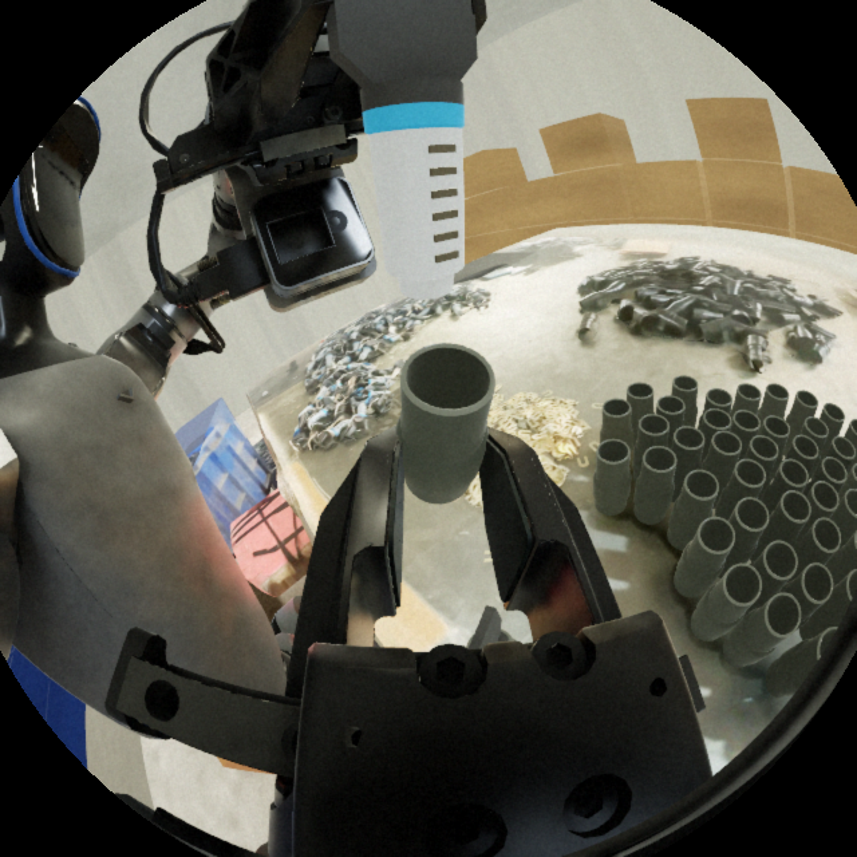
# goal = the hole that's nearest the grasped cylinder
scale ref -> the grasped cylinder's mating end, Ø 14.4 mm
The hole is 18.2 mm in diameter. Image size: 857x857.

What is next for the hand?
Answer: Tilt the grasped cylinder's tail end 5 deg to the right and 7 deg nearer to the camera, pivoting on its leading end. Shift the grasped cylinder 6 mm to the right and 6 mm nearer to the camera. Then guide it straight in.
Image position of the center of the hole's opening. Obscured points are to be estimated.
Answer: (448, 373)
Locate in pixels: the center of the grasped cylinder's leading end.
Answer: (426, 287)
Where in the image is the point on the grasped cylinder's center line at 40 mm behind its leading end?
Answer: (410, 74)
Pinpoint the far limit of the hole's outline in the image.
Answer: (449, 345)
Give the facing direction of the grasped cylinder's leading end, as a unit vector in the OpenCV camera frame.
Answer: [0.06, 0.65, 0.76]
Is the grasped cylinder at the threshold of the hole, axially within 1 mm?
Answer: No
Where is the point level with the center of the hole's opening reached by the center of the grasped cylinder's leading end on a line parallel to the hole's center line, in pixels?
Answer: (424, 352)
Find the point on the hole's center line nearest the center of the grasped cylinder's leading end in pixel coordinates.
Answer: (455, 308)
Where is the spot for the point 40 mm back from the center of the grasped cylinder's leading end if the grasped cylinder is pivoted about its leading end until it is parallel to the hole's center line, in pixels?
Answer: (434, 70)
